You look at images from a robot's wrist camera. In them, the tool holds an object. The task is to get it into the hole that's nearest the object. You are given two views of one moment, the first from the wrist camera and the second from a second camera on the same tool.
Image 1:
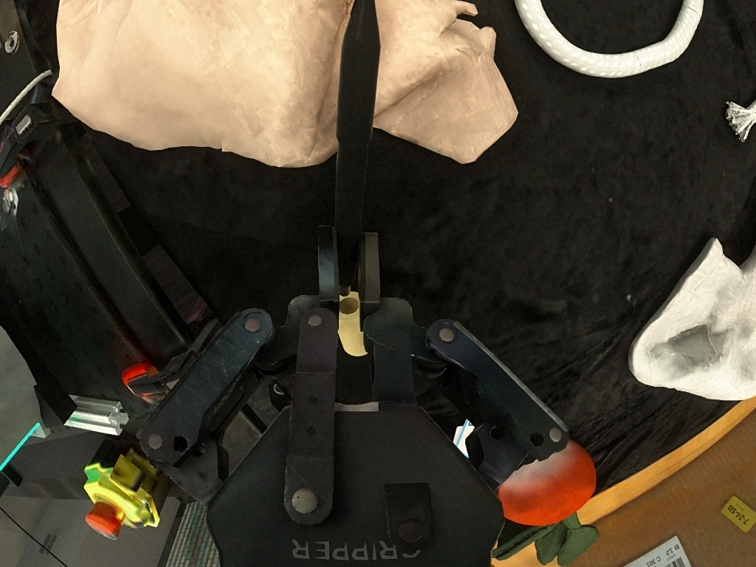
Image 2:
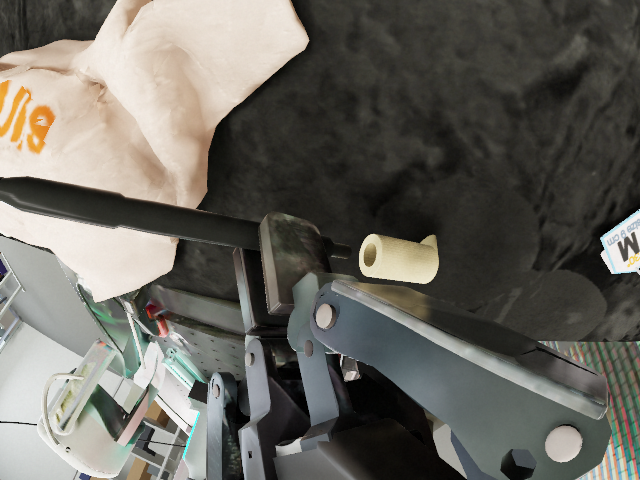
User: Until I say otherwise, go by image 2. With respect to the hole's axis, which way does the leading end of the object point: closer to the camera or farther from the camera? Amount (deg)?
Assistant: Farther, 17°

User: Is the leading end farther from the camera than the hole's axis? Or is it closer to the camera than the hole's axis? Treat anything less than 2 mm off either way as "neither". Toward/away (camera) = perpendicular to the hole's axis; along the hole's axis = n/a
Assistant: neither
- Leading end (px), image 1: (344, 291)
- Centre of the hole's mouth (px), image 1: (348, 305)
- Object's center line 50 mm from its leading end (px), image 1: (347, 227)
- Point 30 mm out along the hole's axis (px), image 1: (337, 265)
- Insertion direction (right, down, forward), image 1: [0.12, 0.67, 0.73]
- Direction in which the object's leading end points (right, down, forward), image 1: [-0.10, 0.51, 0.85]
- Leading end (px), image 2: (346, 251)
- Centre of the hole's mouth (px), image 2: (369, 254)
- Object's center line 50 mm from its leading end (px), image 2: (244, 234)
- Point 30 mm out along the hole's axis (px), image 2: (309, 244)
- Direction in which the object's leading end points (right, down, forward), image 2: [0.76, 0.15, 0.63]
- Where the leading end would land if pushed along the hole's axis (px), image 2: (370, 255)
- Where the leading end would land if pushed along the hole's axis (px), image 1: (348, 306)
